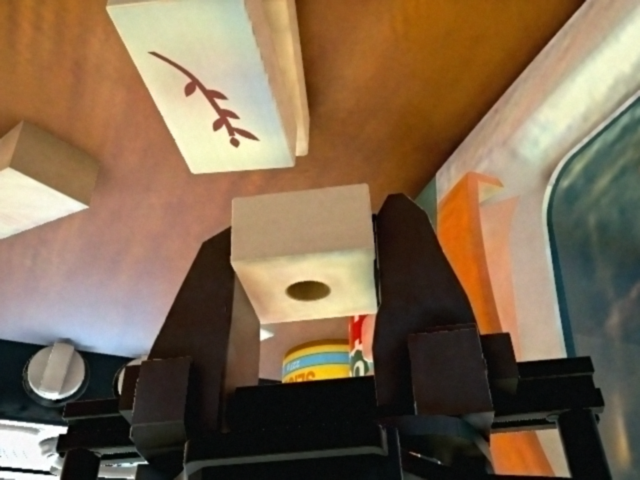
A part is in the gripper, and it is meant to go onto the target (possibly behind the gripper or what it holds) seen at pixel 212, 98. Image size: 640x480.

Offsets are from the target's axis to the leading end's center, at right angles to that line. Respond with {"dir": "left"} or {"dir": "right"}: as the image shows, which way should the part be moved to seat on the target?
{"dir": "left"}
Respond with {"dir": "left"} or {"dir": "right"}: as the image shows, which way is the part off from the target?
{"dir": "right"}
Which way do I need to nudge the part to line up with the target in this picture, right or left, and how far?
Left, 26 mm
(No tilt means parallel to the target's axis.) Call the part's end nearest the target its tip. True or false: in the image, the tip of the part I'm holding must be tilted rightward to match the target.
True
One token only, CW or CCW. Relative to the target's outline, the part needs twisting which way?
CCW
